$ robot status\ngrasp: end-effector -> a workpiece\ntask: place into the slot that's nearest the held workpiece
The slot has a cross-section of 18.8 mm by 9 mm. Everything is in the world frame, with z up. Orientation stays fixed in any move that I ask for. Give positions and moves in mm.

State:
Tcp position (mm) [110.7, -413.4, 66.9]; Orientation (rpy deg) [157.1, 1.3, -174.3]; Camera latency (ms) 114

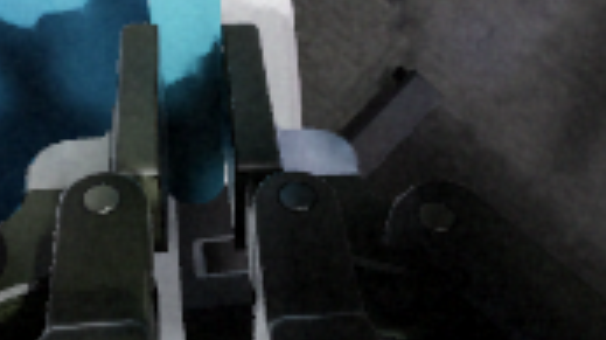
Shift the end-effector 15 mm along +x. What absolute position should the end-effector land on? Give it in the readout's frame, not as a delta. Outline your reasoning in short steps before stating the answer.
Now at [110.7, -413.4, 66.9]
Move by [15.0, 0.0, 0.0]
x: 110.7 + 15.0 = 125.7
y: -413.4 + 0.0 = -413.4
z: 66.9 + 0.0 = 66.9
=> [125.7, -413.4, 66.9]
